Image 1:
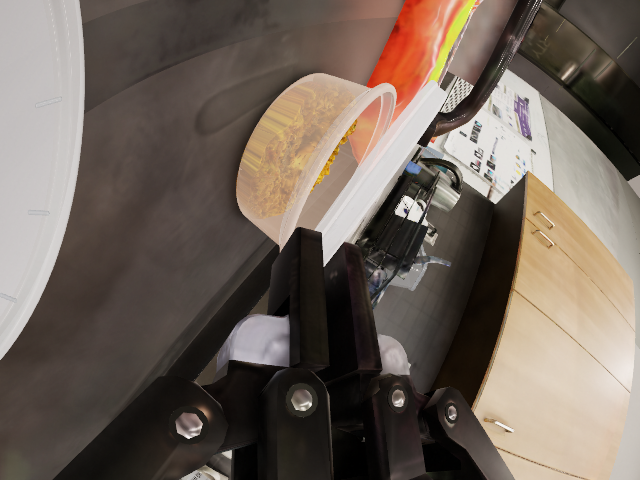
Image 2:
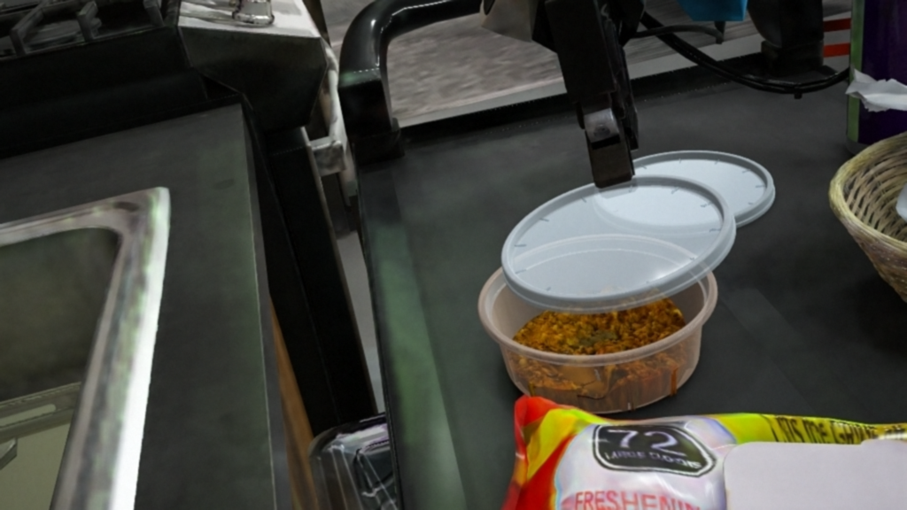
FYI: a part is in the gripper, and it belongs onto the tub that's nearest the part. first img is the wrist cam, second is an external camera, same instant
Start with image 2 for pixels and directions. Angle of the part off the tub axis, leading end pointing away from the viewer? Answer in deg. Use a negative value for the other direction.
+2
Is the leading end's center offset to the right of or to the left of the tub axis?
right
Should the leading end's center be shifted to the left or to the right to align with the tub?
left
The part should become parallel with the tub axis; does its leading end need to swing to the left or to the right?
left
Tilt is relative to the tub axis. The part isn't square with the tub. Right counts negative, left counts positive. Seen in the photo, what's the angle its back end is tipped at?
7°
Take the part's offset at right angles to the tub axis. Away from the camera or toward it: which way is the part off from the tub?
away
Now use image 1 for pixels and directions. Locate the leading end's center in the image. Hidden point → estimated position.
[357, 188]
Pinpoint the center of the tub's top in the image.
[347, 180]
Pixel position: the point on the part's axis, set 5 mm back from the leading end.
[365, 194]
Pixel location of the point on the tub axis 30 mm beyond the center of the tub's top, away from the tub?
[392, 208]
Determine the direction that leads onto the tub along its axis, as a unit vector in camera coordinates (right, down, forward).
[-0.83, -0.54, 0.15]
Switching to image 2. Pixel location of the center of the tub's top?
[593, 288]
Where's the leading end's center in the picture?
[615, 243]
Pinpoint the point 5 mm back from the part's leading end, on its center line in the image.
[613, 235]
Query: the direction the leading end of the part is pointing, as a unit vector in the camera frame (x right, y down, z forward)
[0.29, 0.83, 0.47]
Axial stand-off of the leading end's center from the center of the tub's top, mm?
10.9 mm
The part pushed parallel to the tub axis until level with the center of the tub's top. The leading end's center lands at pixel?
[616, 262]
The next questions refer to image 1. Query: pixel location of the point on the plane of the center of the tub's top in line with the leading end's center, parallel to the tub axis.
[337, 176]
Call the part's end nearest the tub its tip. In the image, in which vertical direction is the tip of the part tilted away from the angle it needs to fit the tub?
Up
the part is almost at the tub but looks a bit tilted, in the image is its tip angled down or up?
its tip is angled up.
